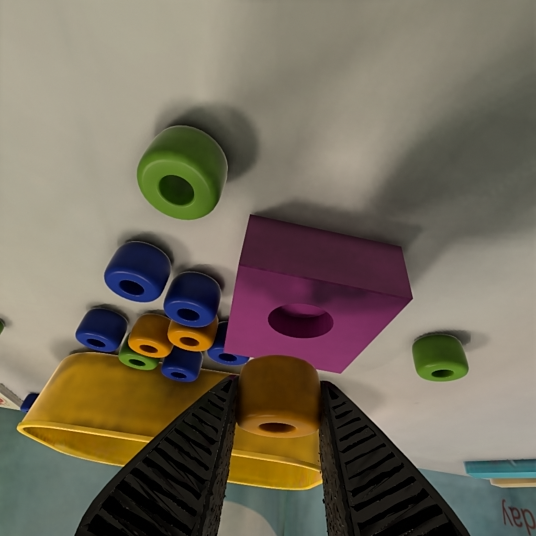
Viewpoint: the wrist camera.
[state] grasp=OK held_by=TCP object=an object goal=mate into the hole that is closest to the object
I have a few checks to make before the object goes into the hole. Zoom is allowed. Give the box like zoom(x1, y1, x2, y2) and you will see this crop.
zoom(170, 260, 410, 500)
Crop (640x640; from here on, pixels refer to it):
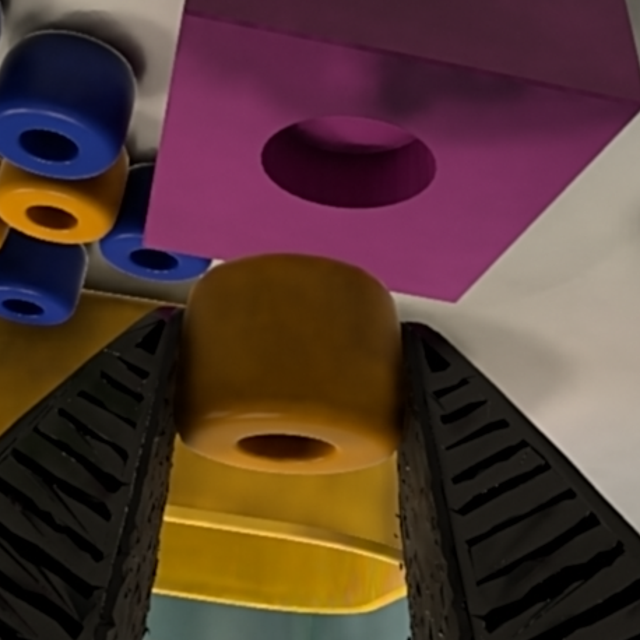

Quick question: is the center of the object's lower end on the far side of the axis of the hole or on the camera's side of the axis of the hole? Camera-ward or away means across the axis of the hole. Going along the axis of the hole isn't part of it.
Camera's side

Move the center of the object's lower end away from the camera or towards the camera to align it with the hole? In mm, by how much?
Away, 13.8 mm

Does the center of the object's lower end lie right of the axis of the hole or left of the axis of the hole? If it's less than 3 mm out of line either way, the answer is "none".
Left

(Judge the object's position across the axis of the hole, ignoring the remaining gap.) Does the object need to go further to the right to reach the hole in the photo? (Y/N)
Y

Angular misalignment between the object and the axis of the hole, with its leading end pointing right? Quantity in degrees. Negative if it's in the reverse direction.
-3

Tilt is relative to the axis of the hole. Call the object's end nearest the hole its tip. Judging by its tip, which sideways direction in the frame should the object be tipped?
Right

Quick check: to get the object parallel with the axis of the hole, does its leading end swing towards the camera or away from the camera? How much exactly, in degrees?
0°

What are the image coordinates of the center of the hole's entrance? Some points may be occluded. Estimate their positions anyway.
(347, 166)

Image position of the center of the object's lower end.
(292, 292)

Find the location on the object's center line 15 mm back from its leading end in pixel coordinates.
(287, 411)

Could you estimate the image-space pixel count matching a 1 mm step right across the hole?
6.1

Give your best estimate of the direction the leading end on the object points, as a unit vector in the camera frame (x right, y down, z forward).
[0.06, -0.75, 0.65]

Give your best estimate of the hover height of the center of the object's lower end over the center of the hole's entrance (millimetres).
28.2 mm

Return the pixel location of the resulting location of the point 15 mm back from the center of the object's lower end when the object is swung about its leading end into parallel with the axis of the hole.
(282, 411)

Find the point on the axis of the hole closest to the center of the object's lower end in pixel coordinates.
(338, 335)

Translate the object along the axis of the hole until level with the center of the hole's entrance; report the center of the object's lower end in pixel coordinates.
(308, 116)

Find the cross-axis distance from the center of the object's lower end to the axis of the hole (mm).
15.3 mm
